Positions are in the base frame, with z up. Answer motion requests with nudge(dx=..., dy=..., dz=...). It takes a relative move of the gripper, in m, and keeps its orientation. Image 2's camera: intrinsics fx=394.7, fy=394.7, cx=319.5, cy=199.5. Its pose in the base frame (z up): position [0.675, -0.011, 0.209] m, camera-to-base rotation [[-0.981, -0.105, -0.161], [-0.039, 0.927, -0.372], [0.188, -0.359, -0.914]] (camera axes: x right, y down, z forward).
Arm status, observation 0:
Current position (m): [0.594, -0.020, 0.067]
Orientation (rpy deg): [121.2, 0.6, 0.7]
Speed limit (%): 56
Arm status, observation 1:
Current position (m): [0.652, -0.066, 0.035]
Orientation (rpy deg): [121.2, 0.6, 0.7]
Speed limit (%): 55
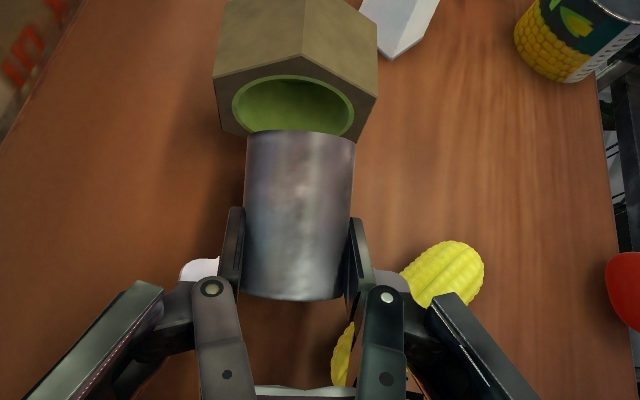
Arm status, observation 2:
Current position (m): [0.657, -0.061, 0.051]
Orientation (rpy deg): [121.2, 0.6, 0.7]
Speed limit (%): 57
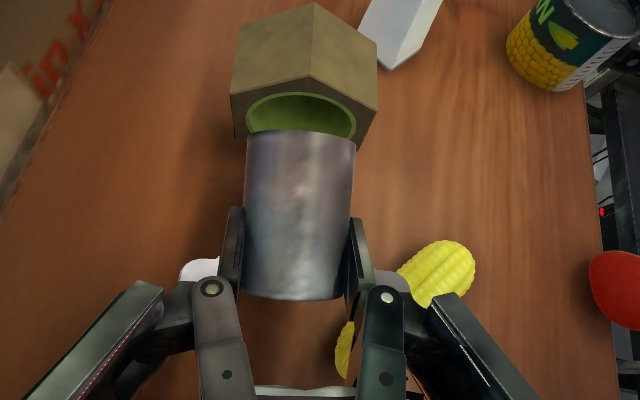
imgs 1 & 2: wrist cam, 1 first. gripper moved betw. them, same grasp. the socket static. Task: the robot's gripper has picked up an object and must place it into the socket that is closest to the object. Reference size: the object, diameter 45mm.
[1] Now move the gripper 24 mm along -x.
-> nudge(dx=-0.024, dy=0.000, dz=0.000)
